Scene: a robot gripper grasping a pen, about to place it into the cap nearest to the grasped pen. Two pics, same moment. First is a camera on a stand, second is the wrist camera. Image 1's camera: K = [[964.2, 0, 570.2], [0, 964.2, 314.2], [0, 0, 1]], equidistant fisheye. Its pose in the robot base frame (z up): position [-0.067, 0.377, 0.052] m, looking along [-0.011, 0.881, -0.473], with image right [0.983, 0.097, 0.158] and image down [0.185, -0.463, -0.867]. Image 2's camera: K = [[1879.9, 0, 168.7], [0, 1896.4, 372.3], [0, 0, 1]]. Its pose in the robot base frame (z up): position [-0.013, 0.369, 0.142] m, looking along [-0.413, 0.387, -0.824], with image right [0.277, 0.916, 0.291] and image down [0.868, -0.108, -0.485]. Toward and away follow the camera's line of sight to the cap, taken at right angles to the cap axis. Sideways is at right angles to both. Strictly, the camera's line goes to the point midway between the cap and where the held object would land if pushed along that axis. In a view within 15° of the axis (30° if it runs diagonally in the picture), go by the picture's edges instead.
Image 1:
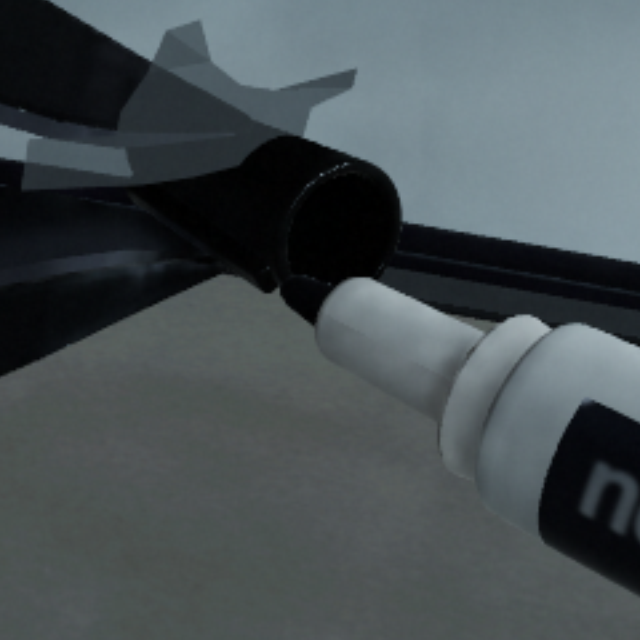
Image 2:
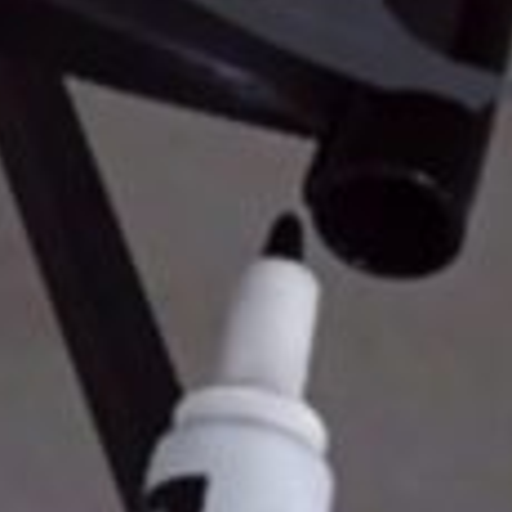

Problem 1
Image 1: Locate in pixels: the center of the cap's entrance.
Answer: (343, 236)
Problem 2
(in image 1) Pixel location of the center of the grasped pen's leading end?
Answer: (284, 284)
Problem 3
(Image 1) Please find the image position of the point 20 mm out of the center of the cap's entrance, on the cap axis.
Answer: (494, 320)
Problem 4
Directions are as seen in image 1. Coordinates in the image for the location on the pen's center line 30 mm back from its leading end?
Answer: (578, 438)
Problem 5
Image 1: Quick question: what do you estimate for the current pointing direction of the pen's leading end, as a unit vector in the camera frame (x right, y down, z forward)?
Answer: [-0.82, -0.37, 0.43]
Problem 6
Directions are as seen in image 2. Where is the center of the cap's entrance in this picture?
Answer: (385, 224)
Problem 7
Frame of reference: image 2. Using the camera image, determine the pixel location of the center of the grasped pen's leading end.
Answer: (290, 215)
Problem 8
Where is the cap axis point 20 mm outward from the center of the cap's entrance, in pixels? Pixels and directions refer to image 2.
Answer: (329, 389)
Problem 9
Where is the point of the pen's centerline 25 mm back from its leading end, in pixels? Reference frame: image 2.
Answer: (246, 451)
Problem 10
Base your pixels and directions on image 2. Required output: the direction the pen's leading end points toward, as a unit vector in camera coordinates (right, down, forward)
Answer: [0.18, -0.81, 0.56]
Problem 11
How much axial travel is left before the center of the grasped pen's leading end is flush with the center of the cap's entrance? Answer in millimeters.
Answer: 2.7 mm
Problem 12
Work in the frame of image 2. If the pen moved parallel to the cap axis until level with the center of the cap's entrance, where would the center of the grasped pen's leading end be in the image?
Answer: (298, 195)
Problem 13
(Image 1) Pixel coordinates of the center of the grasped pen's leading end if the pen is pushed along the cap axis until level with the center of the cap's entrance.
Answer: (267, 273)
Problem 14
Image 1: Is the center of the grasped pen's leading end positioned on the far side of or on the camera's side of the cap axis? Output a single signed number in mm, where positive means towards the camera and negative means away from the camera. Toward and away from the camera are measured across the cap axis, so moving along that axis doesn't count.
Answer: 5.5
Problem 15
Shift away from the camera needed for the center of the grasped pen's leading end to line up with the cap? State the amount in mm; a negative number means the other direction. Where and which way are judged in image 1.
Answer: 5.5
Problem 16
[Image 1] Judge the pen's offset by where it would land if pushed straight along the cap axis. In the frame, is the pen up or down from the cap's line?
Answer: It's down from the line in the frame.
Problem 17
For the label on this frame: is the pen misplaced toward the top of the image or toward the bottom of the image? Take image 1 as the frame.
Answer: Bottom
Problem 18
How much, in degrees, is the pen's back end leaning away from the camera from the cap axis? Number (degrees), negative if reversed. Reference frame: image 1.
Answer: 8
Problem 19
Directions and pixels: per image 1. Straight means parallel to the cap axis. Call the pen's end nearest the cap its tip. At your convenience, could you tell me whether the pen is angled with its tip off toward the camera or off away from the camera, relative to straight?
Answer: Toward
